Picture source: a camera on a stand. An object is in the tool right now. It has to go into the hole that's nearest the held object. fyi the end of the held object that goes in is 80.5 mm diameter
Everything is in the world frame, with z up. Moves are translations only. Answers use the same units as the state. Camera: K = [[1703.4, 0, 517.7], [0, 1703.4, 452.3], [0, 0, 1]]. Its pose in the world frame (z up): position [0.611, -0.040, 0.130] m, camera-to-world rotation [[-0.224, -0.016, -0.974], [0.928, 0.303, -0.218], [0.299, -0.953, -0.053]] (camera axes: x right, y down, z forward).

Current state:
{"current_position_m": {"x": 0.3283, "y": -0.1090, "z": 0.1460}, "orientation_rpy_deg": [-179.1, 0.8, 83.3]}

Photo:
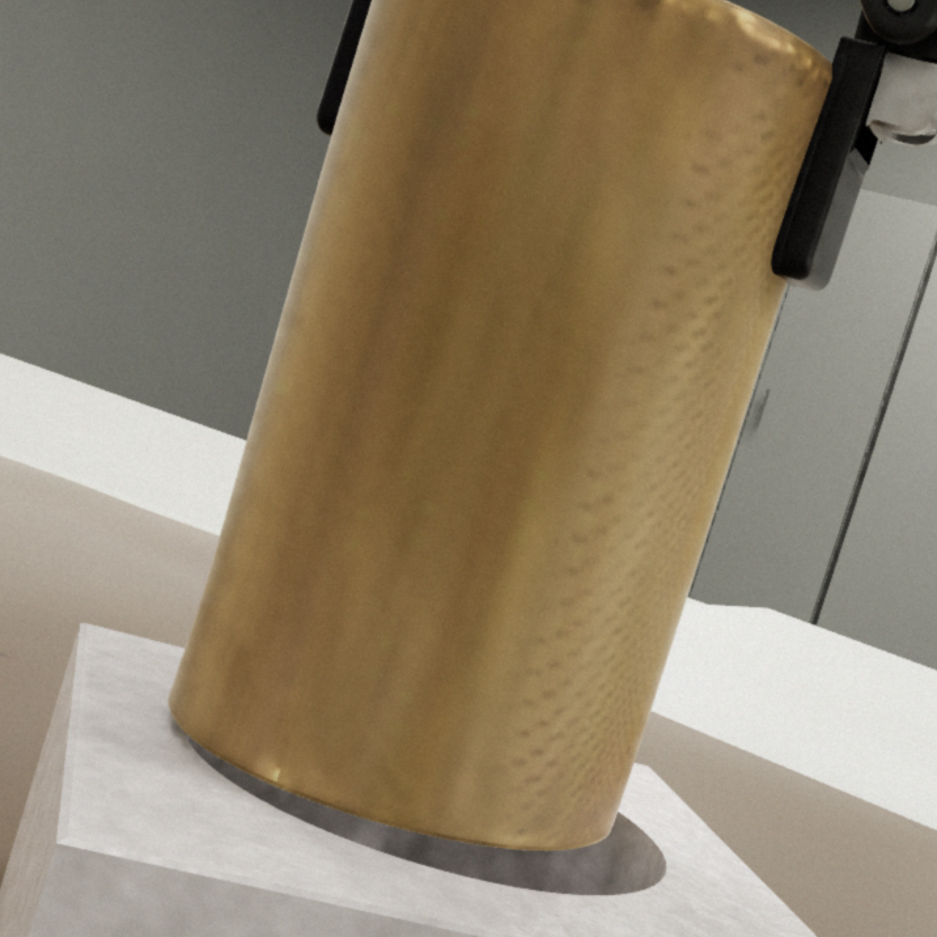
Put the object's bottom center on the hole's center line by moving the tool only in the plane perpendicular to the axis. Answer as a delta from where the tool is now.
{"x": 0.0019, "y": 0.0080, "z": 0.0000}
